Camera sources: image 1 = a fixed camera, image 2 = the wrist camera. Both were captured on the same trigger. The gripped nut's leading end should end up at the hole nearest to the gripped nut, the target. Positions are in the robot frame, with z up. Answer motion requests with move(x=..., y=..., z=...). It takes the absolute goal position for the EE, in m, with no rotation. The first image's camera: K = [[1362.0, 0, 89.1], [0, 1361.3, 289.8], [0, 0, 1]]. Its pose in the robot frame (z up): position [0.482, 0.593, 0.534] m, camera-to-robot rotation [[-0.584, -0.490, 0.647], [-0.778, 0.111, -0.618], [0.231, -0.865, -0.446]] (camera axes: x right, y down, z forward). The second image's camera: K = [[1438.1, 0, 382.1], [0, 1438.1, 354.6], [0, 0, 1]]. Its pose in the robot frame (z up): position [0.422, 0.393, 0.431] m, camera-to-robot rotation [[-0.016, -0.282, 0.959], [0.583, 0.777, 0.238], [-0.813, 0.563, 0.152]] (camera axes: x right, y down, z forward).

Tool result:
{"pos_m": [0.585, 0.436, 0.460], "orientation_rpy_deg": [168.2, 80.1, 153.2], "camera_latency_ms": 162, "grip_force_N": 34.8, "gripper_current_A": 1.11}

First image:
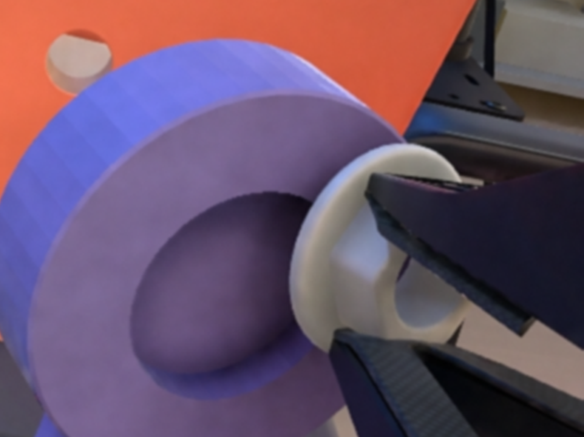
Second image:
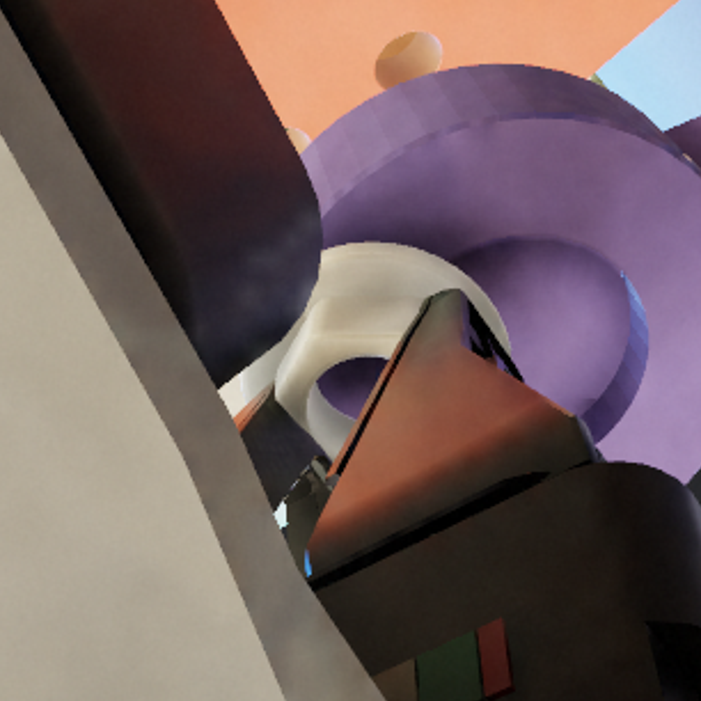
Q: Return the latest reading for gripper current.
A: 1.11 A
